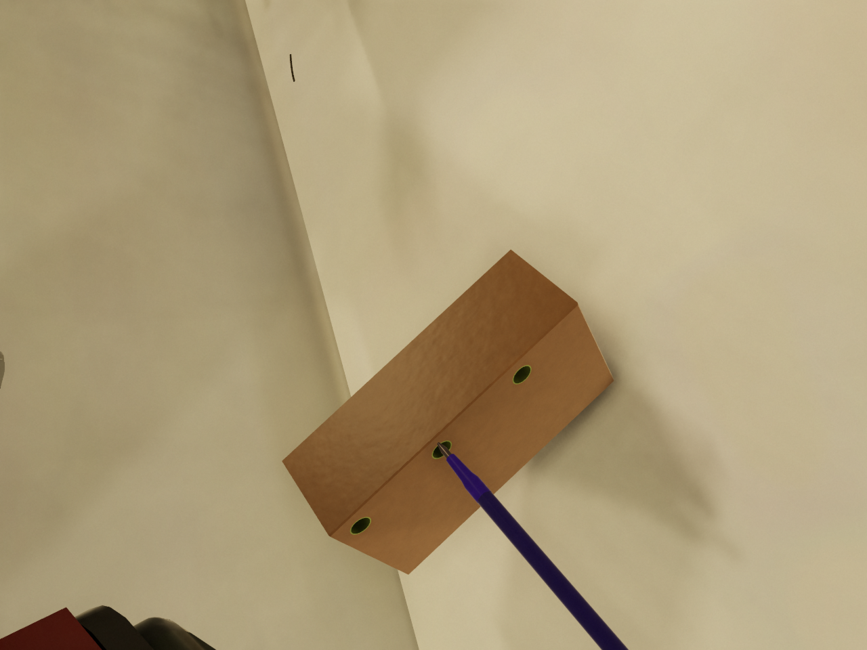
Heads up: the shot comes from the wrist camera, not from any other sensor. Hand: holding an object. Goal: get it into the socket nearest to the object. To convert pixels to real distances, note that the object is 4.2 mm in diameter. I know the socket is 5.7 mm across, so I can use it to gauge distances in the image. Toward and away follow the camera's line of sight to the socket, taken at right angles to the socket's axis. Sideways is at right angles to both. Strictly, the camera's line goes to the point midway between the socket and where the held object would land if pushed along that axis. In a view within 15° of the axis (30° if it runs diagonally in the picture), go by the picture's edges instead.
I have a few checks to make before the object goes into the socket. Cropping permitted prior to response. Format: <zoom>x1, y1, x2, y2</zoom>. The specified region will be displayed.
<zoom>380, 390, 520, 530</zoom>
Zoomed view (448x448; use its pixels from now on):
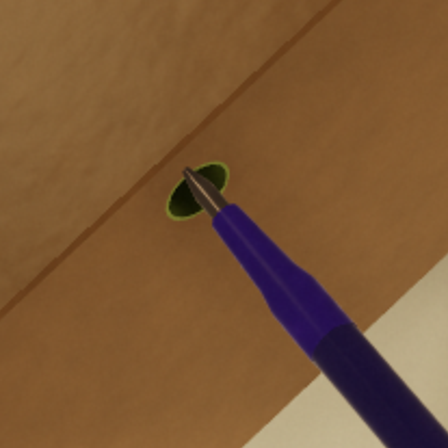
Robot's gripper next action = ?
Shift the object 9.3 mm farther from the camera. Then guide it straight in.
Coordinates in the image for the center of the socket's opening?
(197, 191)
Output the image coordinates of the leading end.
(185, 170)
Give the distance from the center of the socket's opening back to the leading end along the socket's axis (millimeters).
3.4 mm
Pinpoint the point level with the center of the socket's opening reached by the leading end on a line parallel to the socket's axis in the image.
(162, 142)
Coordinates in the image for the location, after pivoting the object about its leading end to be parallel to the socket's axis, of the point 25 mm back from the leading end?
(380, 400)
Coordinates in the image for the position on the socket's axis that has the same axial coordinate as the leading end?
(220, 218)
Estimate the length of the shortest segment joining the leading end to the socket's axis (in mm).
9.3 mm
